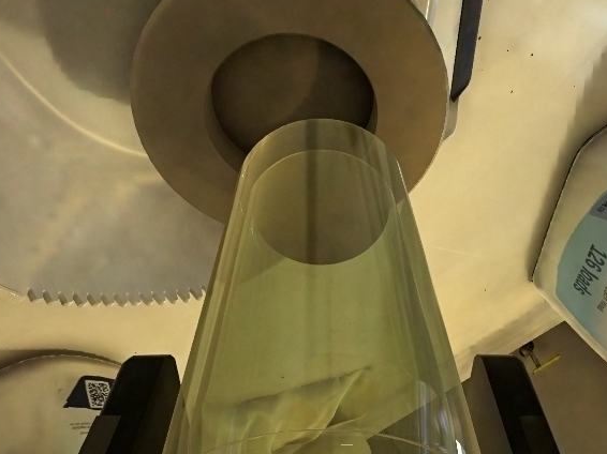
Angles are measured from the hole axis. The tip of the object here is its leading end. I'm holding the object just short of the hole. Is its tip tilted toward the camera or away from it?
Away from the camera.
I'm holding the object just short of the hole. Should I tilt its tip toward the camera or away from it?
Toward the camera.
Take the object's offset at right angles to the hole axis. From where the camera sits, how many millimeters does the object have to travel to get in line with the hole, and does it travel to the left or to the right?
9 mm, to the left
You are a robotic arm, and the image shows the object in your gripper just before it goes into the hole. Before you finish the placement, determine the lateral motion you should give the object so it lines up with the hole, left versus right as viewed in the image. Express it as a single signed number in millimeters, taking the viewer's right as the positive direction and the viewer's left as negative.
-9 mm
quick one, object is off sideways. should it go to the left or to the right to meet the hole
to the left
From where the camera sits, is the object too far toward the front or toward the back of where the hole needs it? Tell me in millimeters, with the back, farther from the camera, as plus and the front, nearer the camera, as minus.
+17 mm
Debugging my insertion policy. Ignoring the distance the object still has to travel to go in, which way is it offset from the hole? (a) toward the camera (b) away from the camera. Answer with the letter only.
b
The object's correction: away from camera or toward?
Toward the camera.
